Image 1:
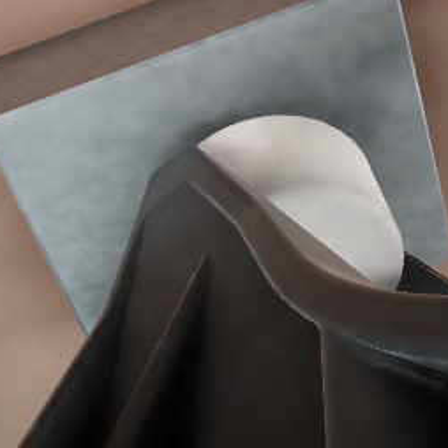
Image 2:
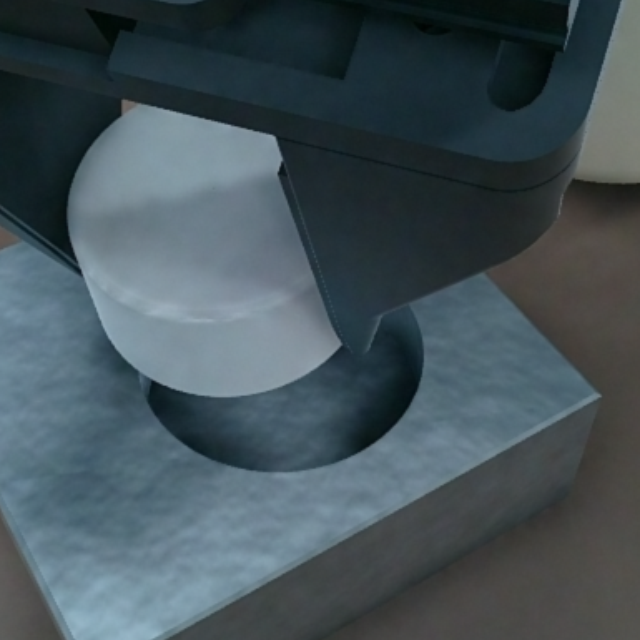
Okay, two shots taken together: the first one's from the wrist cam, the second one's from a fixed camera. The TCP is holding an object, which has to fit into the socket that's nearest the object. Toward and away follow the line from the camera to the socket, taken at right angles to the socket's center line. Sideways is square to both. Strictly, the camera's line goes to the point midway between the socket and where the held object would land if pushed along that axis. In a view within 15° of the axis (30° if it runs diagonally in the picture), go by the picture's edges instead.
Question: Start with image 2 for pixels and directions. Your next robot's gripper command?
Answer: Swing the object's back end 3.4° to the right and 7.5° away from the viewer, pivoting on its leading end. Shift the object 6 mm to the right and 7 mm toward the viewer. Then push it straight in.
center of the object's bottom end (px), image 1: [268, 202]
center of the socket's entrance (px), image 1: [278, 210]
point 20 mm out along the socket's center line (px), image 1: [311, 274]
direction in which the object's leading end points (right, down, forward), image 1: [-0.16, -0.46, 0.87]
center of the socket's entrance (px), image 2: [280, 349]
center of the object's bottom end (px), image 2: [232, 275]
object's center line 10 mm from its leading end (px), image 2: [223, 234]
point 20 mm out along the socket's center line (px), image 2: [275, 256]
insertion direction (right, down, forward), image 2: [0.03, 0.62, 0.79]
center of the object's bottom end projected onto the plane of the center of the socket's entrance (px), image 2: [236, 313]
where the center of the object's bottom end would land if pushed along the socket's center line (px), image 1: [256, 178]
